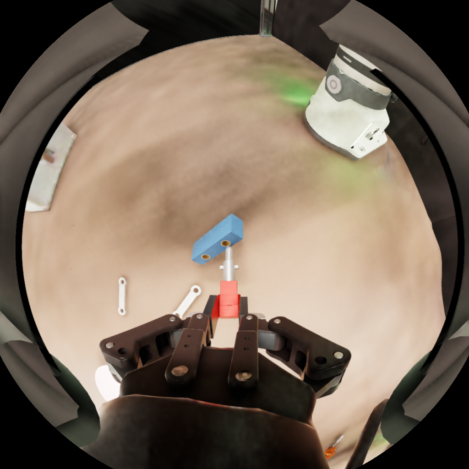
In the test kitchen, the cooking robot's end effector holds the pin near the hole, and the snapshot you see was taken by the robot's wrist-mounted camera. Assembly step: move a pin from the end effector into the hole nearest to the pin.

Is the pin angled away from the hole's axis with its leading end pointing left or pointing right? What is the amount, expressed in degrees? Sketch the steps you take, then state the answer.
Leading end at (229, 247)
50 mm back along its center line: (229, 291)
If it were straight, that would be at (228, 289)
The difference has a component of 0.9 px right
At about 1.04 px/mm, that's 0.9 / 1.04 = 0.9 mm
Its back end leans asin(0.9 / 50) = 1° that way, so its leading end points left
So: Left, 1°
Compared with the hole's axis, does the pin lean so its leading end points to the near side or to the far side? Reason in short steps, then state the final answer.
If it were straight, the pin would be seen about 54° from end-on
It's seen about 59° from end-on
Its back end leans 59 - 54 = 5° to the far side, so its leading end points to the near side
So: Near side
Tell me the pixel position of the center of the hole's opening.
(225, 243)
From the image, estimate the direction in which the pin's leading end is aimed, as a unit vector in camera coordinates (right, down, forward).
[-0.01, -0.82, 0.57]
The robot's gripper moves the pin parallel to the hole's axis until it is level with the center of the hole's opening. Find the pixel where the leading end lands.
(229, 243)
